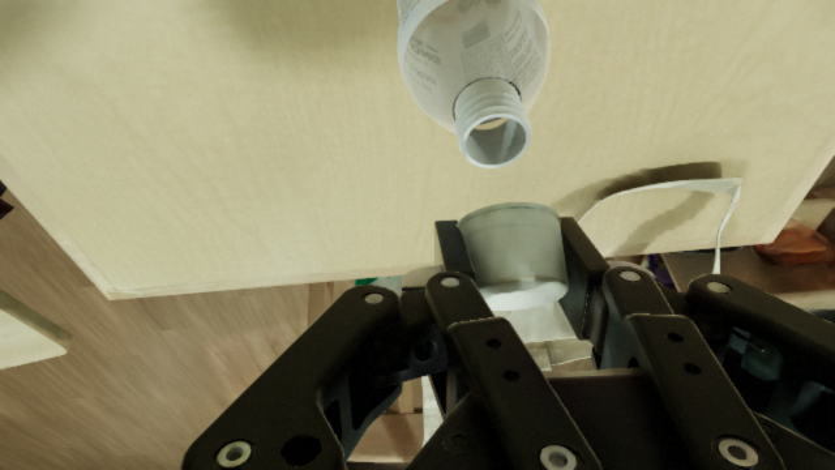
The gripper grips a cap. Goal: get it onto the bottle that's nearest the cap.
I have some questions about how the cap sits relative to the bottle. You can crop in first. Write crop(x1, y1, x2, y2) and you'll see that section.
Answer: crop(350, 30, 650, 330)
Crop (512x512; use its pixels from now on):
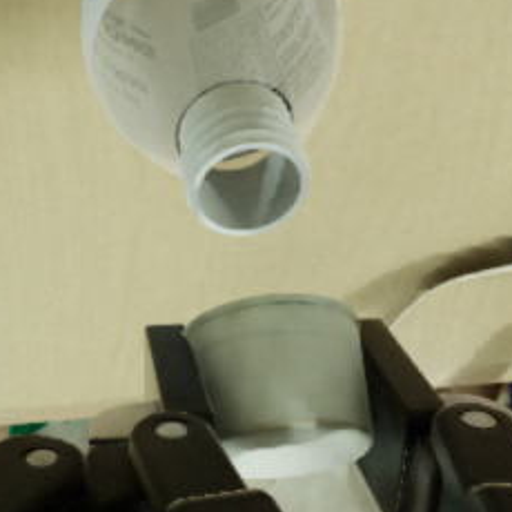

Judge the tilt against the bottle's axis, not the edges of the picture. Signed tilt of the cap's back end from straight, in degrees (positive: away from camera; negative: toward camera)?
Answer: +16°

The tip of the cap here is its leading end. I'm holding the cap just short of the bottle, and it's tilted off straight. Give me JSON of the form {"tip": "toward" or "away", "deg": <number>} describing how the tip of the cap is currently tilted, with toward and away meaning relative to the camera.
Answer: {"tip": "toward", "deg": 16}

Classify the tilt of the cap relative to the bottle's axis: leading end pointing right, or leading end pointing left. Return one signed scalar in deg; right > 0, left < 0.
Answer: 6

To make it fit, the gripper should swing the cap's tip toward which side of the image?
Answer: Left

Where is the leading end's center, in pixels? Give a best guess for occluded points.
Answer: (268, 332)

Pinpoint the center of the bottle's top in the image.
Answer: (249, 191)

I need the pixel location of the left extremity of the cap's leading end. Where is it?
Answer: (181, 345)

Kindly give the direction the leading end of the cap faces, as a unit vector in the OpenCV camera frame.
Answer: [-0.04, -0.91, 0.40]

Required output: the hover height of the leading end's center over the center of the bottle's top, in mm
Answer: 39.4

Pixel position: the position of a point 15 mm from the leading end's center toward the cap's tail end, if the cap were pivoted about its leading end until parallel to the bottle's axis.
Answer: (283, 397)

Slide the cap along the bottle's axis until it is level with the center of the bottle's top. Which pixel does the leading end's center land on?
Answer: (235, 194)
